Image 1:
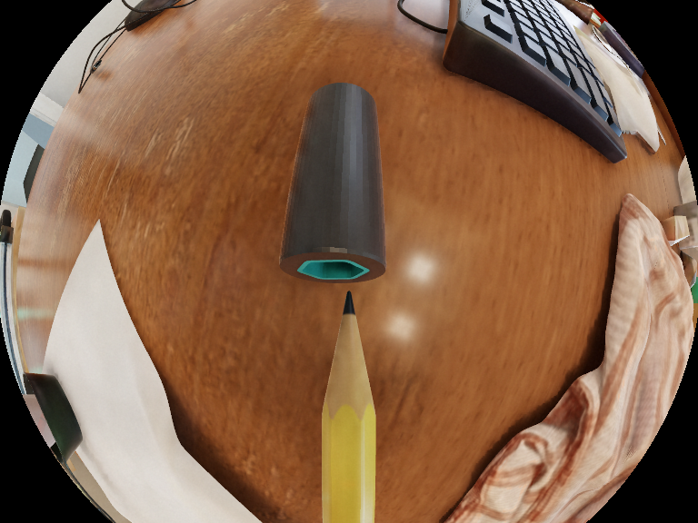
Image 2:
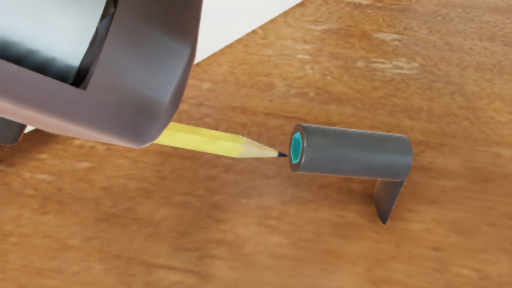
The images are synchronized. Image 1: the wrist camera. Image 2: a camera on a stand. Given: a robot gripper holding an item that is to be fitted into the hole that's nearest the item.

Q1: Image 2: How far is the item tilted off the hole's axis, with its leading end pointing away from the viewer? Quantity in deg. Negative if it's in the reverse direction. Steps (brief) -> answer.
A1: If it were straight, the item would be seen about 73° from end-on
It's seen about 64° from end-on
Its tail end leans 73 - 64 = 9° toward the viewer, so its leading end points away from the viewer
Answer: 9
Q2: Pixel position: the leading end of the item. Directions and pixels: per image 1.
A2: (349, 290)
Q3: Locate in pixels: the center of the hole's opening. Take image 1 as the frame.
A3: (332, 270)
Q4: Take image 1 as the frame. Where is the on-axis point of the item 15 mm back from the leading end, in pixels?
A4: (348, 383)
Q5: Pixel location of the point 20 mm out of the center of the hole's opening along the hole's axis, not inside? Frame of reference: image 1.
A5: (328, 396)
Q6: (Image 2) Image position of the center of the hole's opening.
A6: (296, 147)
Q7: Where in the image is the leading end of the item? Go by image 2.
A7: (287, 156)
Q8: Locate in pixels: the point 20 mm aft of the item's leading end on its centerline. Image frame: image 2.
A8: (235, 145)
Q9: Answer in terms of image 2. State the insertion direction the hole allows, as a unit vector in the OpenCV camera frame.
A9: [0.97, 0.09, 0.23]
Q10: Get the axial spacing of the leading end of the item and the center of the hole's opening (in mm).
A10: 2.9
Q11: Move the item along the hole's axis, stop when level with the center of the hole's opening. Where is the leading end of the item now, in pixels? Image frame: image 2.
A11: (295, 156)
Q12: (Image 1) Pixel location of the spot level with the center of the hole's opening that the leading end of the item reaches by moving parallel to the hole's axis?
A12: (349, 273)
